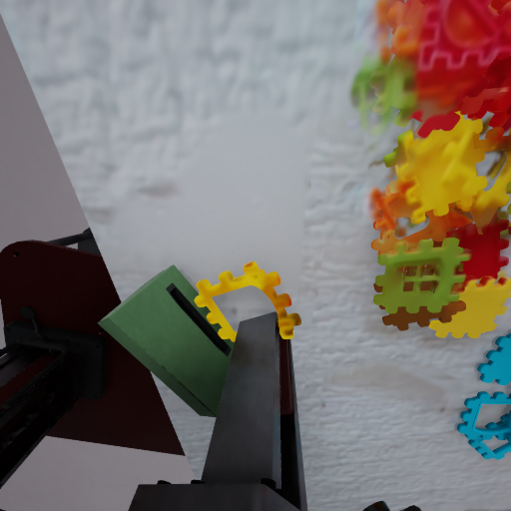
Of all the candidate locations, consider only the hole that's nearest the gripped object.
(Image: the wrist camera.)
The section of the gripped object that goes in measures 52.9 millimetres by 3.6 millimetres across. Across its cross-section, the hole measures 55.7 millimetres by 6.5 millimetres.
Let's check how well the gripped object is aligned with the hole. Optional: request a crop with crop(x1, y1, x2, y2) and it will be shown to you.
crop(90, 210, 320, 440)
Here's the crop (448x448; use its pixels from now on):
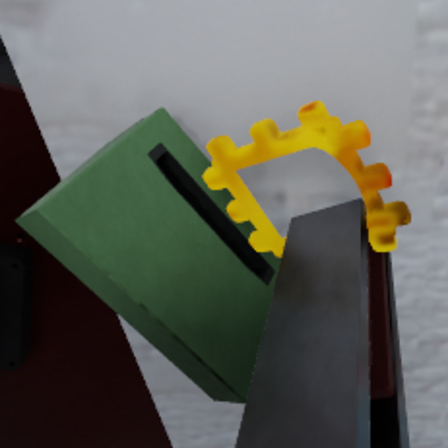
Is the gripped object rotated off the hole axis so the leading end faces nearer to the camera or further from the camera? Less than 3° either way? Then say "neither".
nearer
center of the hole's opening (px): (215, 218)
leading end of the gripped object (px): (231, 213)
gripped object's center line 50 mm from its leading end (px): (375, 176)
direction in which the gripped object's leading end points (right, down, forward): [-0.88, 0.32, 0.36]
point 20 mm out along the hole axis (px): (256, 206)
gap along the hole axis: 8.5 mm
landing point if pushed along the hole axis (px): (214, 218)
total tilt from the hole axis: 12°
